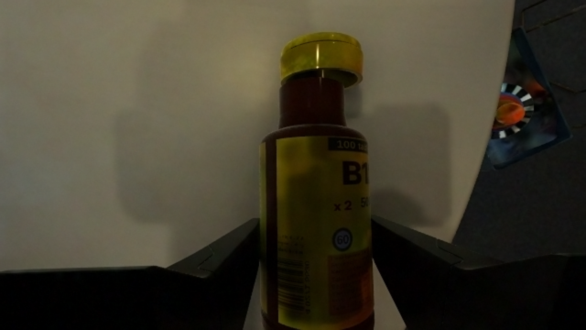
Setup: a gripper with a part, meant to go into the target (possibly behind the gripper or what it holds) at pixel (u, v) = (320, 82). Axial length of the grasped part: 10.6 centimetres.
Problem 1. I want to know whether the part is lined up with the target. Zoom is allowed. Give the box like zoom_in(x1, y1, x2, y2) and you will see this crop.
zoom_in(160, 20, 470, 330)
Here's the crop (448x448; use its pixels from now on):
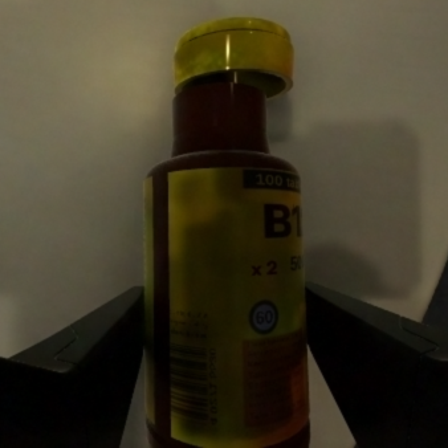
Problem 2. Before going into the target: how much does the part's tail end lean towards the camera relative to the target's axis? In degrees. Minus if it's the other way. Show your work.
If it were straight, the part would be seen about 75° from end-on
It's seen about 68° from end-on
Its tail end leans 75 - 68 = 7° towards the camera, so its leading end points away from the camera
Final answer: 7
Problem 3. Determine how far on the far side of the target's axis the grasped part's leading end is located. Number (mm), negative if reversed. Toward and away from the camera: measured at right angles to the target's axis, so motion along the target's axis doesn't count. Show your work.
Leading end at [218, 103], target at [232, 90]
Gap along the axis ≈ 5.0 mm
Pushed straight in, it lands at [218, 88]
Its miss has a component of 3.3 px towards the camera
Scale that way ≈ 0.93 px/mm
Offset = 3.3 / 0.93 = 3.5 mm
Final answer: -3.5
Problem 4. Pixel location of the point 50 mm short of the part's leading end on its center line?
[222, 255]
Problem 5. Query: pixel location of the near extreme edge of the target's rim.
[233, 71]
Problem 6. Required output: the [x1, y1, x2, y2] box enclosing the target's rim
[181, 71, 285, 104]
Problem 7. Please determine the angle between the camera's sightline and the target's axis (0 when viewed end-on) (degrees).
73°
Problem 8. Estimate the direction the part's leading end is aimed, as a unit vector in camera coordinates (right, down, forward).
[-0.02, -1.00, 0.07]
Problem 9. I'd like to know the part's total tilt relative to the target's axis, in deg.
7°
